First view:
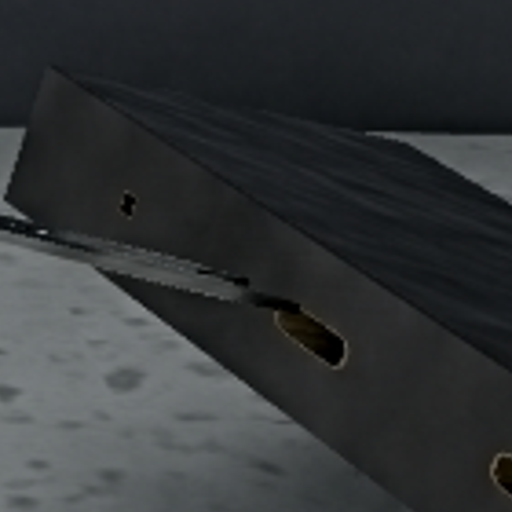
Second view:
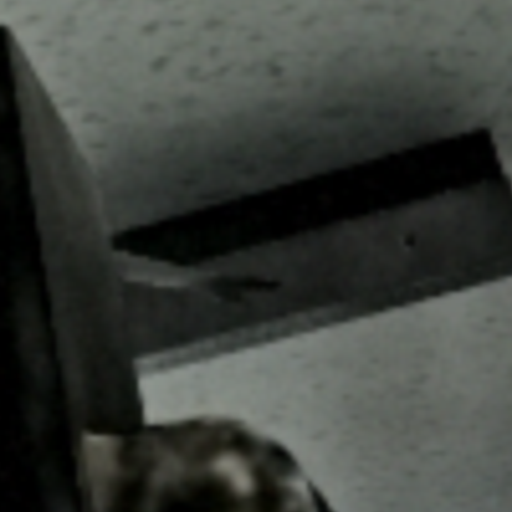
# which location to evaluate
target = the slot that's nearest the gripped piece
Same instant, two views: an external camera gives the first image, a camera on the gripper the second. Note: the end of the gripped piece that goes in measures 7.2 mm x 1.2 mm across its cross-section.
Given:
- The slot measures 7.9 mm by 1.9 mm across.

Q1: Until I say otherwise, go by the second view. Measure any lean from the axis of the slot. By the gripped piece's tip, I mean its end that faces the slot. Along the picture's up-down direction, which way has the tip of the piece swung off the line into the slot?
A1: Upward
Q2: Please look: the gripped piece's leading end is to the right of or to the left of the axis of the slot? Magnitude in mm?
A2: right, 2.7 mm
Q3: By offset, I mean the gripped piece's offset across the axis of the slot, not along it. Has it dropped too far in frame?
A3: Yes
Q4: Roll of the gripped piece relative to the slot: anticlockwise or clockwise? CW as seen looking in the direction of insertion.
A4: anticlockwise
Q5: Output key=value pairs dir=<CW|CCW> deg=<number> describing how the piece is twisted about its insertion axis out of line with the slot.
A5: dir=CCW deg=5.8
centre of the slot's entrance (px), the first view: (310, 333)
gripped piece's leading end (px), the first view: (270, 295)
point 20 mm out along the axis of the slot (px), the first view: (49, 287)
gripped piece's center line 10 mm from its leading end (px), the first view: (147, 264)
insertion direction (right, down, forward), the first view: [0.82, 0.22, 0.52]
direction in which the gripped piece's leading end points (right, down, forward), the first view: [0.80, 0.27, 0.54]
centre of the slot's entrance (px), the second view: (242, 289)
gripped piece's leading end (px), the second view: (258, 292)
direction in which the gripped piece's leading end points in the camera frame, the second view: [0.30, 0.21, 0.93]
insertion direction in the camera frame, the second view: [0.30, 0.27, 0.92]
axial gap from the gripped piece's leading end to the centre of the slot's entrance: 2.2 mm
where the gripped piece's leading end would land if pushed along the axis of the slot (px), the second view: (260, 294)
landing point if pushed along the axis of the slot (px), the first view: (298, 300)
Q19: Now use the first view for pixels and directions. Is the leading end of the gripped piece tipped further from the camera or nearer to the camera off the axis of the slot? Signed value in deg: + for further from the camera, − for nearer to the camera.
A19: +1.7
